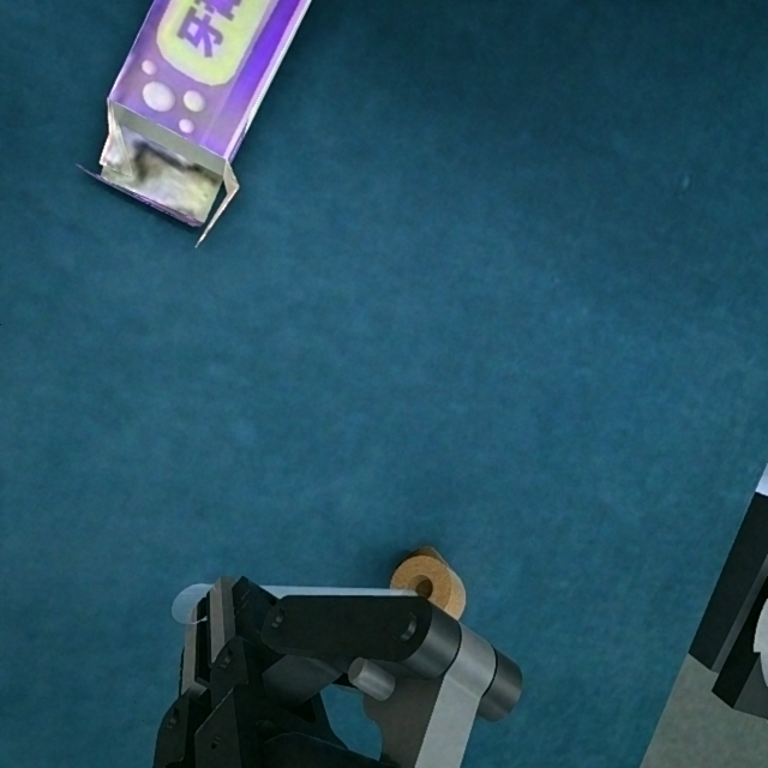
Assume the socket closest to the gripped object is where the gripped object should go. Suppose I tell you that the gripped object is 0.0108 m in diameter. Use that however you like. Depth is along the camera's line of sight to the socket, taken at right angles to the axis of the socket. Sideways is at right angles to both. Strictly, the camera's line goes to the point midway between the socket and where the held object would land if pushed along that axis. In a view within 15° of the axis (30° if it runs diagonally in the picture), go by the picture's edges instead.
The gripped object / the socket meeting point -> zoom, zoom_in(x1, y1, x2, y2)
zoom_in(350, 560, 470, 680)
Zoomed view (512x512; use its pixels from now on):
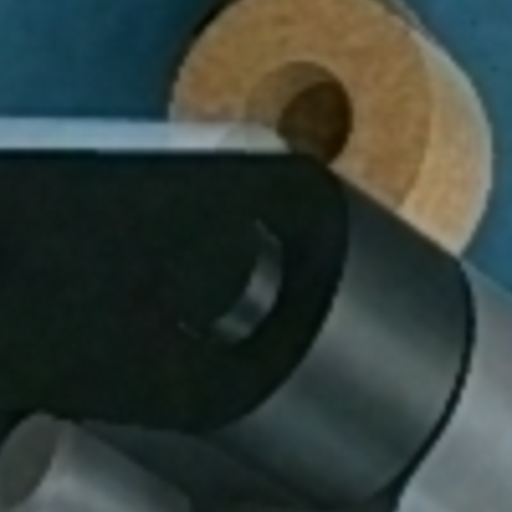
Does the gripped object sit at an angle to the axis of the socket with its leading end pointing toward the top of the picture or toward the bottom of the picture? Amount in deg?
Unclear from this view: somewhere between 39° up and 2° up. A closer look or another angle would help.
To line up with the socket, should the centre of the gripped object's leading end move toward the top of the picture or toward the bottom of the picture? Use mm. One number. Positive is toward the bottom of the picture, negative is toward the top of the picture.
-8.2
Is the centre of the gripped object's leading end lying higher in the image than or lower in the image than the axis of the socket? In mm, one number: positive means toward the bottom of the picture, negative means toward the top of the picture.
8.2
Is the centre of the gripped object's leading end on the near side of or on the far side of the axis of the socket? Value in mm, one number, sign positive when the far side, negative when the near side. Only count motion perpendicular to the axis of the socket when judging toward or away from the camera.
0.8
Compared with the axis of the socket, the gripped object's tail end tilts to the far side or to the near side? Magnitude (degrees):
Can't tell exactly from this view: somewhere between 15° to the near side and 22° to the far side. I'd look again from closer, or from another side.
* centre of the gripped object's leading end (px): (250, 169)
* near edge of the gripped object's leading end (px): (287, 191)
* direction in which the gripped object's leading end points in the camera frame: [0.38, 0.29, 0.88]
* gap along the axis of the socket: 3.7 mm
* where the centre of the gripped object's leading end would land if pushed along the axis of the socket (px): (260, 175)
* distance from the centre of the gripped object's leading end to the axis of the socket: 8.2 mm
